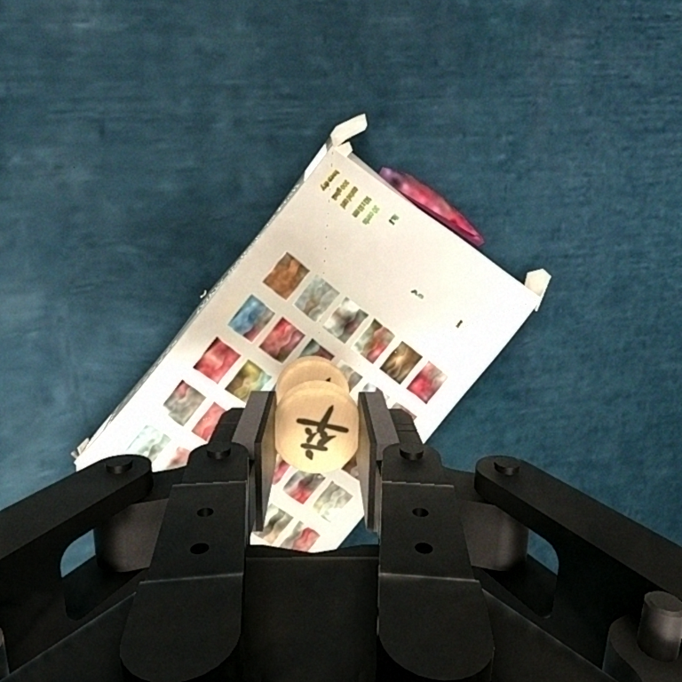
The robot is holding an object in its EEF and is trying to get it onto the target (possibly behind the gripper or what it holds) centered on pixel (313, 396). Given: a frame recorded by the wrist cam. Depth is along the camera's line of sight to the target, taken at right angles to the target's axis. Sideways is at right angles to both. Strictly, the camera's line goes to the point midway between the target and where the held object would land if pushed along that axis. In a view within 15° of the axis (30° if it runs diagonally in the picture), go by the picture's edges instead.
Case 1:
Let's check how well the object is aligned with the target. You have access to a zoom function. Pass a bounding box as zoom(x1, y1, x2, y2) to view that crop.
zoom(210, 290, 400, 480)
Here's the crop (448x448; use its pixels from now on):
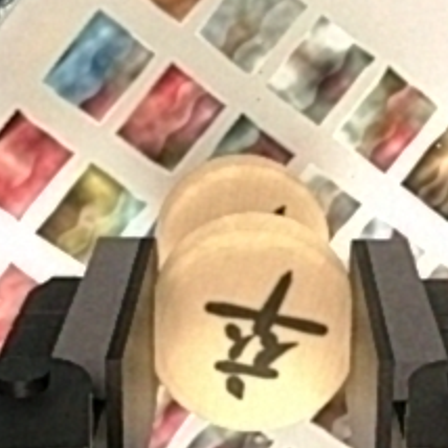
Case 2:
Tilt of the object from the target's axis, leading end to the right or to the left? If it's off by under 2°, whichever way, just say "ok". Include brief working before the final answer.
Leading end at (253, 307)
10 mm back along its center line: (252, 334)
If it were straight, that would be at (264, 333)
The difference has a component of 11.3 px to the left
At about 8.52 px/mm, that's 11.3 / 8.52 = 1.3 mm
Its back end leans asin(1.3 / 10) = 7° that way, so its leading end points to the right
So: right
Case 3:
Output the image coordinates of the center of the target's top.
(246, 250)
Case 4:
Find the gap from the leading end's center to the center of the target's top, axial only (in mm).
26.8 mm
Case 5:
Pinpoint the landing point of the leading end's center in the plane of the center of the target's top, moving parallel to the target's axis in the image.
(229, 251)
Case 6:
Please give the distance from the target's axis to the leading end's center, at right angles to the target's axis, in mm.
2.4 mm
